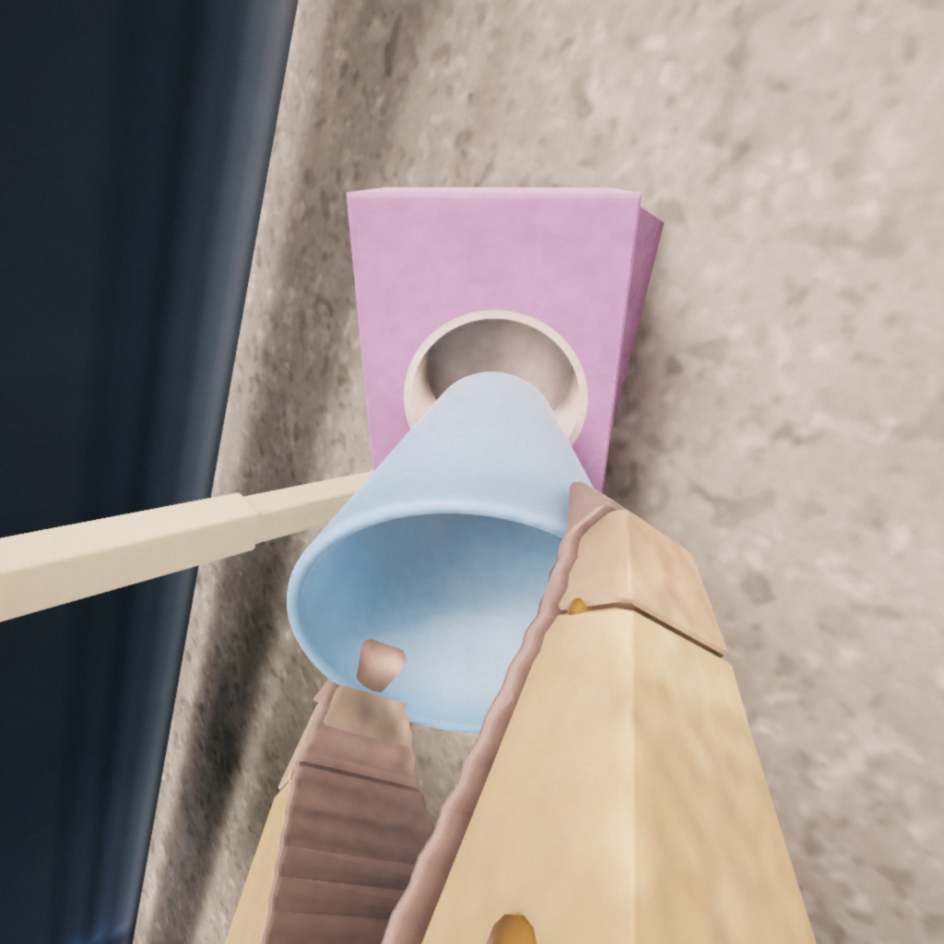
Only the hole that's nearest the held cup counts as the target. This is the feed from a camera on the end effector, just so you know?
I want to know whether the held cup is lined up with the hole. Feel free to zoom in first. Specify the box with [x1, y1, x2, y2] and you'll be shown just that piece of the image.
[280, 260, 830, 810]
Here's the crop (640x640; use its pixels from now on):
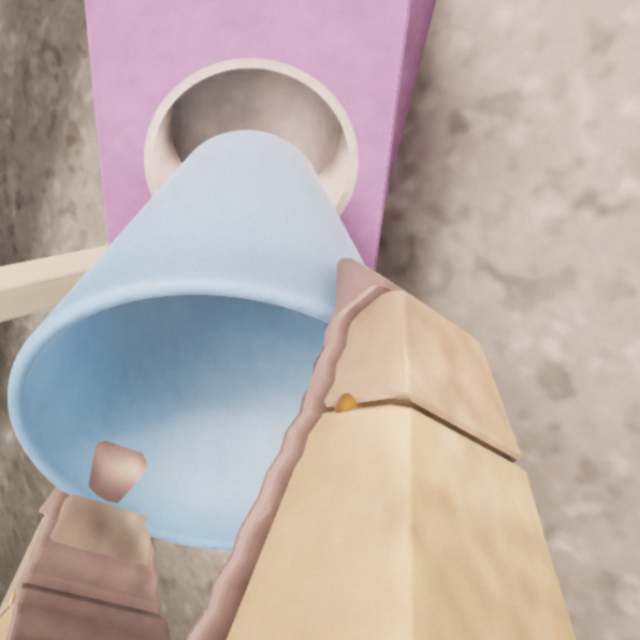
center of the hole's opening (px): (249, 166)
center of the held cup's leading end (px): (248, 188)
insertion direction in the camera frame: [0.08, -0.48, 0.88]
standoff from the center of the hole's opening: 5.1 mm
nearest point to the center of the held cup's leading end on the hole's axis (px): (248, 173)
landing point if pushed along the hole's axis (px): (249, 182)
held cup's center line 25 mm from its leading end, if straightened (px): (244, 224)
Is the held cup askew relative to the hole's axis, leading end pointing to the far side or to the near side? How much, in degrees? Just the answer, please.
9 degrees to the near side
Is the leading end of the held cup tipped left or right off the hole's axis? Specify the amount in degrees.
1 degree right
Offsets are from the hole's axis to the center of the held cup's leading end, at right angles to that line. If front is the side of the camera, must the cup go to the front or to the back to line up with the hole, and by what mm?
To the front, 5.1 mm.
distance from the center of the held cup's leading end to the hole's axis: 5.1 mm
